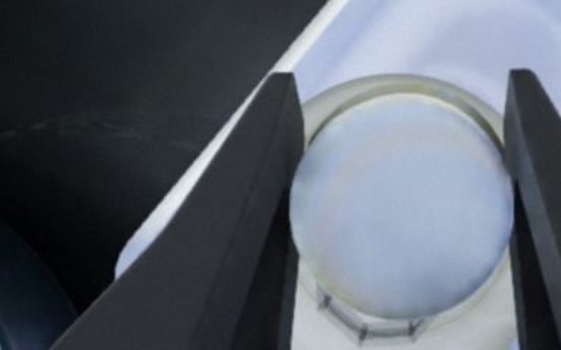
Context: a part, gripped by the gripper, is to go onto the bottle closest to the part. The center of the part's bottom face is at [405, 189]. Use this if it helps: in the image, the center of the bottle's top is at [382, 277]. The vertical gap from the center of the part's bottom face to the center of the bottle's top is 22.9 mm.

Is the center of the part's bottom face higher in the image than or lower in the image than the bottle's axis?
Higher

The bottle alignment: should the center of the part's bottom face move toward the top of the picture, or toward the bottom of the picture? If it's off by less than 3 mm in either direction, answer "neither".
Down

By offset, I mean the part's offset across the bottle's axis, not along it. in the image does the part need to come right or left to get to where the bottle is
left

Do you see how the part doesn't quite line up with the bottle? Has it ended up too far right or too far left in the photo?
It's ended up too far right.

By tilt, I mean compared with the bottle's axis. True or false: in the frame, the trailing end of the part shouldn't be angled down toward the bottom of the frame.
True

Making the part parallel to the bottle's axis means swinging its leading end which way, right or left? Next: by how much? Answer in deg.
1 degree left

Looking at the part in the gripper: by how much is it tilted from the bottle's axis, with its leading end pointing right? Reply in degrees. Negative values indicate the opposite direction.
1

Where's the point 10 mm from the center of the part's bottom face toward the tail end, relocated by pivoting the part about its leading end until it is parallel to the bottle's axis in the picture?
[405, 192]
